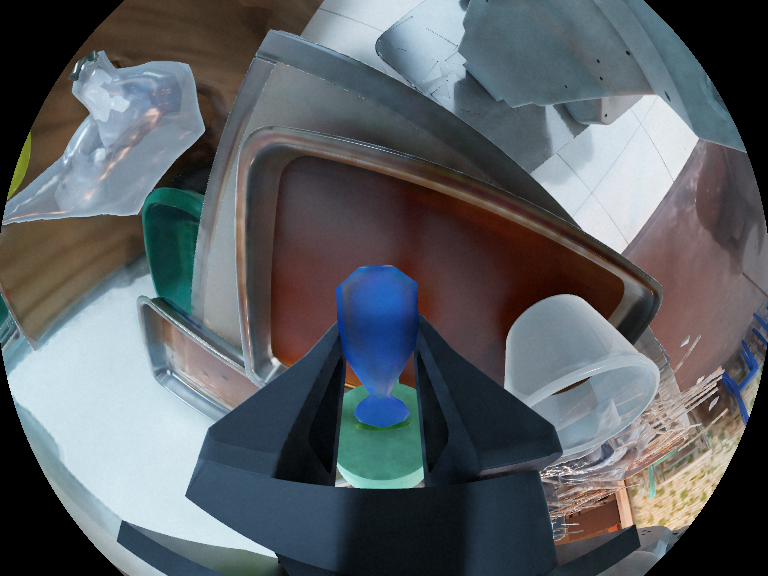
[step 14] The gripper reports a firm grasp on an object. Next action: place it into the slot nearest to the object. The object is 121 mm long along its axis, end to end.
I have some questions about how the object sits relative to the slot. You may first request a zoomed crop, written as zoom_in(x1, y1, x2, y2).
zoom_in(250, 240, 500, 490)
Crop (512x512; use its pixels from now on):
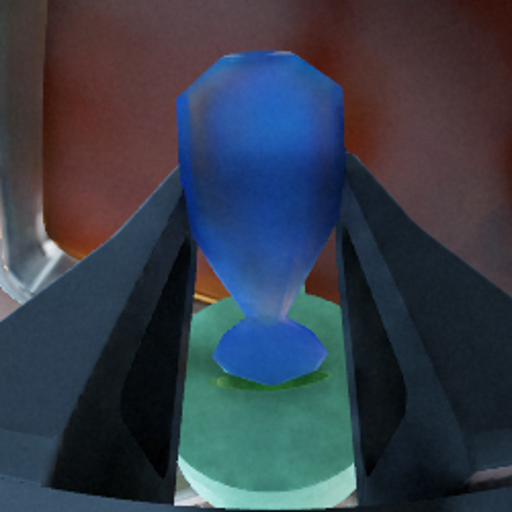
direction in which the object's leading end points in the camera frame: [0.01, 0.79, 0.62]
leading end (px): (271, 380)

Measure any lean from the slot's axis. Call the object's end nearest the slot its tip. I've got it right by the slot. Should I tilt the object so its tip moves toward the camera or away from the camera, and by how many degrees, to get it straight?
Tip toward the camera, 6.3°

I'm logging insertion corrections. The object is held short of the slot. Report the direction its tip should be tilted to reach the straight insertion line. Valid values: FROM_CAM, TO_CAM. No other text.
TO_CAM
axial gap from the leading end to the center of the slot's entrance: 6.7 mm
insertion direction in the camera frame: [0.03, 0.85, 0.53]

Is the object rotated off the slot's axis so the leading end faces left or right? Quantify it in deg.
0.7° left
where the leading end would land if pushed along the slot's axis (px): (272, 389)

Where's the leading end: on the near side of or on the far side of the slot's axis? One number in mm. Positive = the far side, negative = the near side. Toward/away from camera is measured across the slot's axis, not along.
-3.8
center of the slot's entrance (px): (271, 380)
